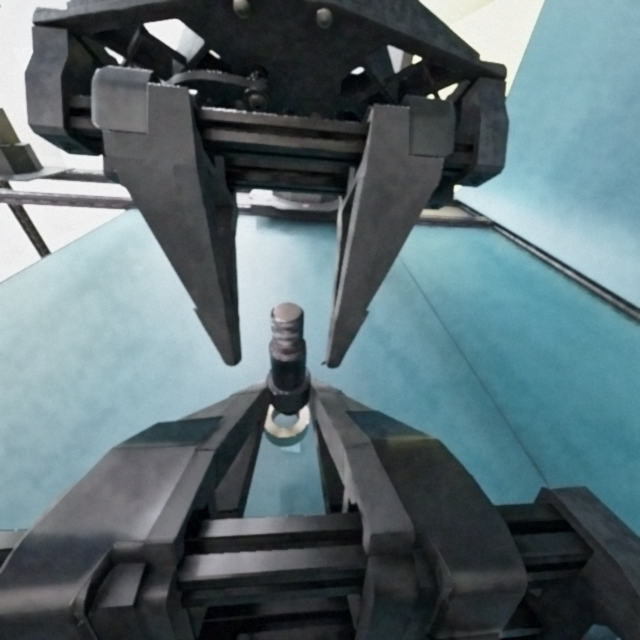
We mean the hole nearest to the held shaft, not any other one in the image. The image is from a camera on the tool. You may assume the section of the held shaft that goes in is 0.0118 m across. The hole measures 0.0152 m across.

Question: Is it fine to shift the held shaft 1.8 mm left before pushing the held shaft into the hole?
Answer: No. Swing the held shaft's back end 5.2° to the far side, pivoting on its bottom. Then make that move, and slide it straight in.
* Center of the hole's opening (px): (285, 414)
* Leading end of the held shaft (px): (289, 406)
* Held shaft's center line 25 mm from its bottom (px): (288, 379)
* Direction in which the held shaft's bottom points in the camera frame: [-0.07, 0.72, 0.69]
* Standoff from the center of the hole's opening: 7.5 mm
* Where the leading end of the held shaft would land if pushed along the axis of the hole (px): (289, 414)
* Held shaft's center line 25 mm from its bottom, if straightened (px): (289, 375)
